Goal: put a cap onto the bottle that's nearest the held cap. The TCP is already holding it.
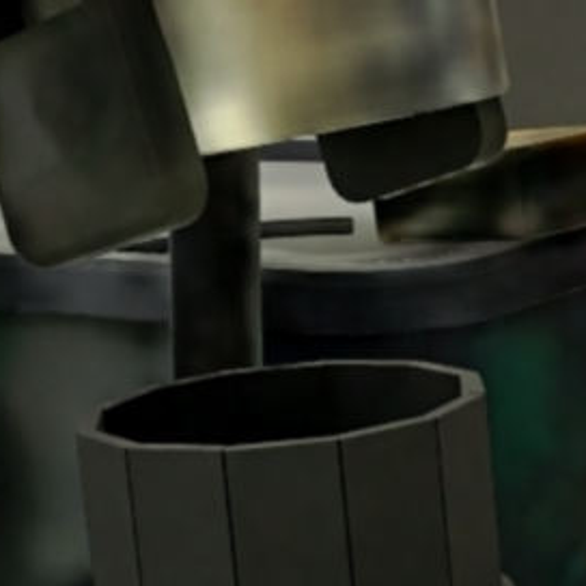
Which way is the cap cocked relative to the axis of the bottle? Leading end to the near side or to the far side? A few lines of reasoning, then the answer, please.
If it were straight, the cap would be seen about 85° from end-on
It's seen about 89° from end-on
Its top leans 89 - 85 = 4° to the far side, so its leading end points to the near side
Final answer: Near side
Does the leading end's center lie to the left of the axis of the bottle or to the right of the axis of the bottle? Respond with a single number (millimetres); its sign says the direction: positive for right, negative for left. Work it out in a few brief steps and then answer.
Leading end at (271, 136), bottle at (280, 400)
Gap along the axis ≈ 28.1 mm
Pushed straight on, it lands at (296, 403)
Its miss has a component of 16.0 px right
Scale that way ≈ 9.49 px/mm
Offset = 16.0 / 9.49 = 1.7 mm
Final answer: 1.7
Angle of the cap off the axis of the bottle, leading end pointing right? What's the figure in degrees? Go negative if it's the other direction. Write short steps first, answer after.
Leading end at (271, 136)
10 mm back along its center line: (253, 40)
If it were straight, that would be at (262, 39)
The difference has a component of 9.1 px left
At about 9.76 px/mm, that's 9.1 / 9.76 = 0.9 mm
Its top leans asin(0.9 / 10) = 5° that way, so its leading end points right
Final answer: 5
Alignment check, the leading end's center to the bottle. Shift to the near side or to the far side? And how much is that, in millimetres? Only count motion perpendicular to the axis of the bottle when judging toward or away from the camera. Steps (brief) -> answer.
Leading end at (271, 136), bottle at (280, 400)
Gap along the axis ≈ 28.1 mm
Pushed straight on, it lands at (296, 403)
Its miss has a component of 4.6 px to the near side
Scale that way ≈ 1.79 px/mm
Offset = 4.6 / 1.79 = 2.6 mm
Final answer: 2.6 mm to the far side
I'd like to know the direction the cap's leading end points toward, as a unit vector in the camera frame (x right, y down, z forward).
[0.19, 0.98, 0.12]
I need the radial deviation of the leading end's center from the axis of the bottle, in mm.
3.1
